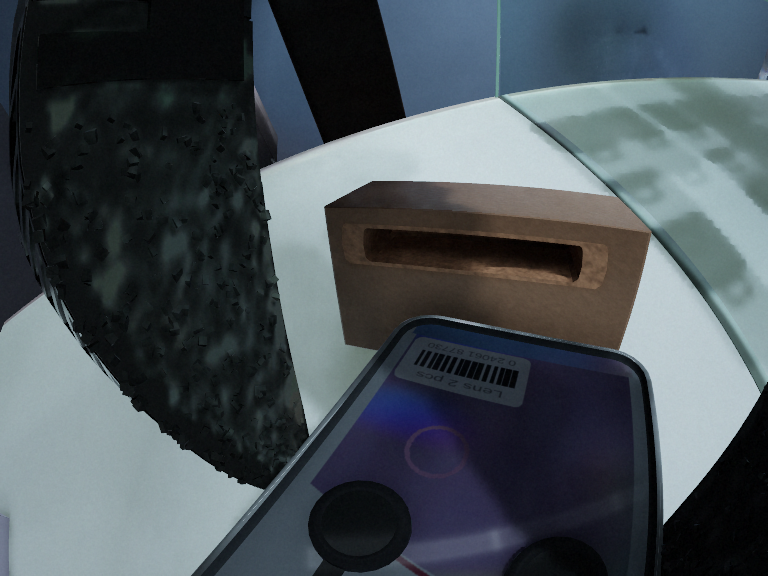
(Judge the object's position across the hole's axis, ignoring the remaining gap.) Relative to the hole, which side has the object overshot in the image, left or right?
Right
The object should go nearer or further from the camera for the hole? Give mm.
Nearer, 12.0 mm.
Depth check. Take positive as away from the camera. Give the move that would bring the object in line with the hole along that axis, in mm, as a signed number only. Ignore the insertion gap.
-12.0
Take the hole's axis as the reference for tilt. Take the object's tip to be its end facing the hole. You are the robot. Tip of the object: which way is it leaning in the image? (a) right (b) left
a
